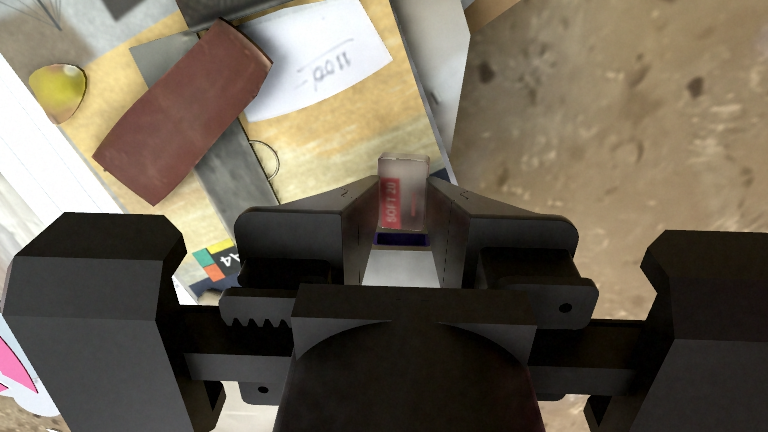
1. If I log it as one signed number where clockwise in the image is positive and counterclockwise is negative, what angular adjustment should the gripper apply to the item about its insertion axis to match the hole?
-8°
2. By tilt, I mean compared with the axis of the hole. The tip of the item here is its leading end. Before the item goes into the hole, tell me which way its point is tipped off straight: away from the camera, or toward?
Toward
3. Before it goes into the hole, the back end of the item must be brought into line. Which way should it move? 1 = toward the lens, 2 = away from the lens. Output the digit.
1
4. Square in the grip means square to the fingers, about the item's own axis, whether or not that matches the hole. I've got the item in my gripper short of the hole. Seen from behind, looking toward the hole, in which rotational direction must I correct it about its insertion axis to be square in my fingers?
Counter-clockwise
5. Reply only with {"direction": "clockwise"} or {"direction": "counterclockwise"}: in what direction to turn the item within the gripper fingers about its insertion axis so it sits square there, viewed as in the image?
{"direction": "counterclockwise"}
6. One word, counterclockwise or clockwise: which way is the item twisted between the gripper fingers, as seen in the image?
clockwise
